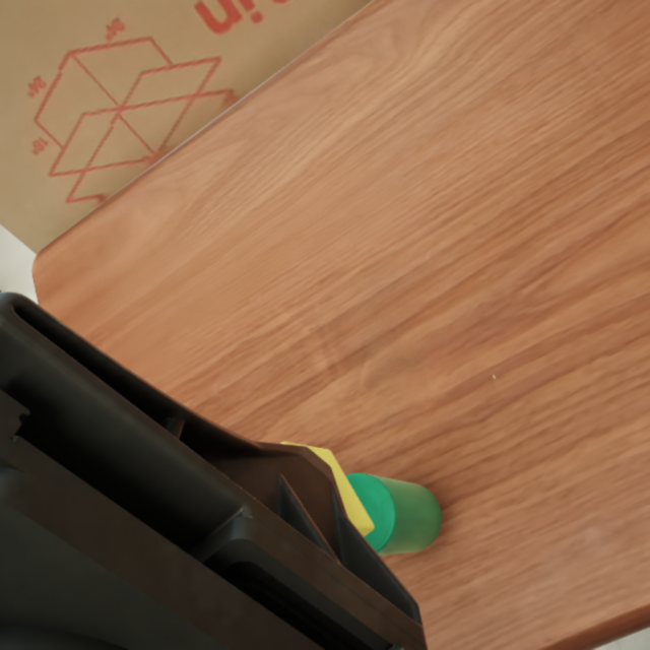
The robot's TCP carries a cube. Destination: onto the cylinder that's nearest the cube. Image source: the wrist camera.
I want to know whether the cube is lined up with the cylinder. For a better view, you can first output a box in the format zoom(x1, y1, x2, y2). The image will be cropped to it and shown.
zoom(240, 380, 440, 580)
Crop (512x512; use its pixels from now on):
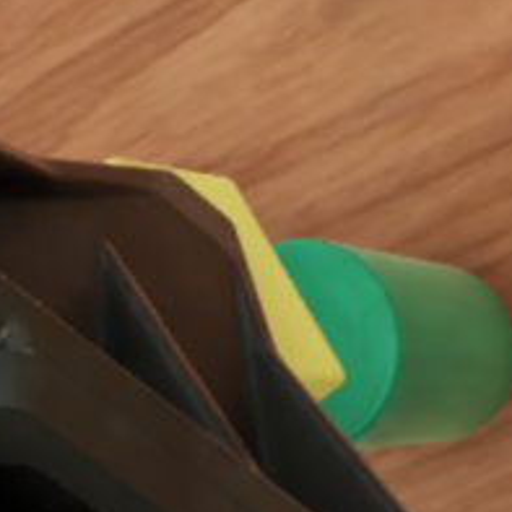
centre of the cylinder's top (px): (298, 344)
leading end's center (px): (209, 338)
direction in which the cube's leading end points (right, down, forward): [0.51, 0.24, 0.83]
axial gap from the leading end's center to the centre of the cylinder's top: 22.7 mm
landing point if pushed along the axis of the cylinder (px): (279, 340)
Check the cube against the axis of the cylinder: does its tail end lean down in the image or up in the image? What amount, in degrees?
1 degree down
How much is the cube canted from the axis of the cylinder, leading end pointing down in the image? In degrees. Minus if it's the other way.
-1
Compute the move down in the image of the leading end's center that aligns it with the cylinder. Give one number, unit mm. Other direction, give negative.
0.5
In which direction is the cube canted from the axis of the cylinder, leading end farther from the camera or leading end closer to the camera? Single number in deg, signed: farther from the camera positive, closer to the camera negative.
-5
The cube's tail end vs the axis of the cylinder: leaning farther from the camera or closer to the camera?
farther
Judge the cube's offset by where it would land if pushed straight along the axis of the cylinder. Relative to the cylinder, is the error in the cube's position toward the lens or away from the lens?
Away from the lens
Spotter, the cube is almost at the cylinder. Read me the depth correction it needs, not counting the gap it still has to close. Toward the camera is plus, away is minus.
+3.0 mm
